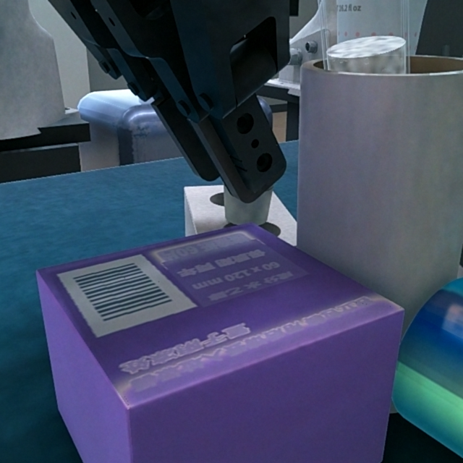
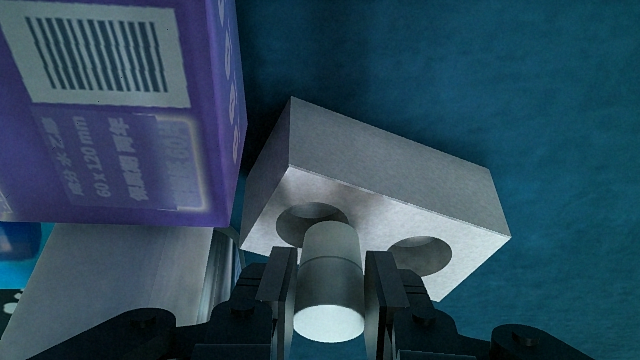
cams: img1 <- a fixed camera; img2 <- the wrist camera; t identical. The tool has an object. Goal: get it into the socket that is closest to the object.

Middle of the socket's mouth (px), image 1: (251, 230)
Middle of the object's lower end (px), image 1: (246, 218)
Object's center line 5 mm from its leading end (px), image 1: (246, 206)
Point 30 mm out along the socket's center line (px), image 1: (252, 153)
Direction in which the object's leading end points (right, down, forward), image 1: [-0.05, 0.91, 0.41]
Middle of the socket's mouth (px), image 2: (312, 226)
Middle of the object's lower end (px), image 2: (331, 237)
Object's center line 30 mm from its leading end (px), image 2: (328, 325)
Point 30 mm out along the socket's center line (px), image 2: (313, 311)
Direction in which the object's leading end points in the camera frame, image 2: [0.04, -0.72, 0.69]
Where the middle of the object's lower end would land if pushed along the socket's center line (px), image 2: (331, 230)
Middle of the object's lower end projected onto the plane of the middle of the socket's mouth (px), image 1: (246, 224)
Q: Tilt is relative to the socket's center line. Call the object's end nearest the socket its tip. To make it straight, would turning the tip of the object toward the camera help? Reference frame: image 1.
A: Yes
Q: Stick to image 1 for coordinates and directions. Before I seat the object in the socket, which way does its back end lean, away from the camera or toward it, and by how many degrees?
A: Toward the camera, by 2 degrees.
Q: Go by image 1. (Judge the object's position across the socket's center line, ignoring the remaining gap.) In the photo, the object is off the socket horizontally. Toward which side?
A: The left side
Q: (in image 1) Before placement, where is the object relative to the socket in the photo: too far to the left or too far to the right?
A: It's too far to the left.
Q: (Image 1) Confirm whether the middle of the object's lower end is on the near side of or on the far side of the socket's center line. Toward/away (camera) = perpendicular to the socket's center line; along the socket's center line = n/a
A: Far side
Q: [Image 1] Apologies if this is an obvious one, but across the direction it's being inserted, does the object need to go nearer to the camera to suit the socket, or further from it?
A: nearer
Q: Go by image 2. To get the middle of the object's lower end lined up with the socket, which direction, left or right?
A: Left
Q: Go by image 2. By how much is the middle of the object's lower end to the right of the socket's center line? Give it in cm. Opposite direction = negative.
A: 0.6
